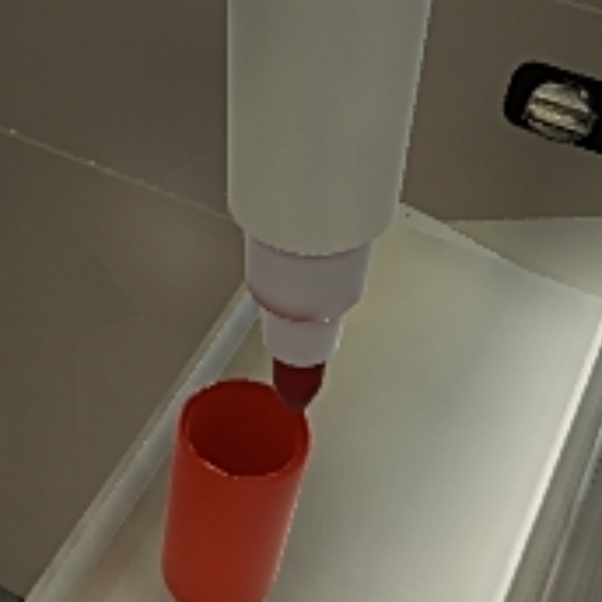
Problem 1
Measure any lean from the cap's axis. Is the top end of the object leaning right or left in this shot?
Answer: Left.
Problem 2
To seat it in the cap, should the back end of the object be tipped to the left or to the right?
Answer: right
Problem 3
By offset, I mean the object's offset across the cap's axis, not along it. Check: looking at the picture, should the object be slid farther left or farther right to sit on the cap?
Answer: Farther left
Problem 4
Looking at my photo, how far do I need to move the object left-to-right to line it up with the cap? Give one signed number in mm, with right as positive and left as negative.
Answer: -3.5 mm
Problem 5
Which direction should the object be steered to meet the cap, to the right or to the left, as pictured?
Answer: It should be steered to the left.
